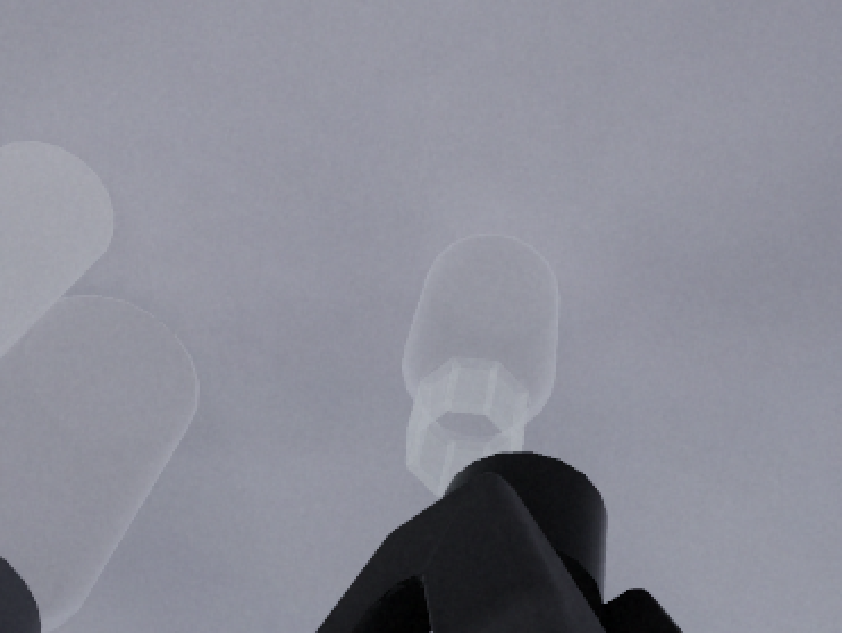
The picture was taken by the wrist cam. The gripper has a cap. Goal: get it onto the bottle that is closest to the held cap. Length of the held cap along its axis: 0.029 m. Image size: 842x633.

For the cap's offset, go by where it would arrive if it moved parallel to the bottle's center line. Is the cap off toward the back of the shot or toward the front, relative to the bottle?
Toward the back

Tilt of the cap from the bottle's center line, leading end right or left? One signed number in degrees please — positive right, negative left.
2

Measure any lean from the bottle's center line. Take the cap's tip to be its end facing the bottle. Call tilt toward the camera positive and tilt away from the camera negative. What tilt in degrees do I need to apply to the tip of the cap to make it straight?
-5°

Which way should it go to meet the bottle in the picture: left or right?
Left

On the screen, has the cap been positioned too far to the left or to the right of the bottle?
It has been positioned too far to the right.

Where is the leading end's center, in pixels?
[524, 516]

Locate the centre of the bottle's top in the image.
[463, 452]

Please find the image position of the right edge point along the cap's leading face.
[607, 528]

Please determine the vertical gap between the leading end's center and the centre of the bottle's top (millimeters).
6.8 mm

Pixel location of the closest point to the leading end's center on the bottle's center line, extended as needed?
[457, 487]

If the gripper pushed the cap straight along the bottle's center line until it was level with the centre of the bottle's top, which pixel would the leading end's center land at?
[527, 480]

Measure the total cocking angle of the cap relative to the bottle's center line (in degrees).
6°
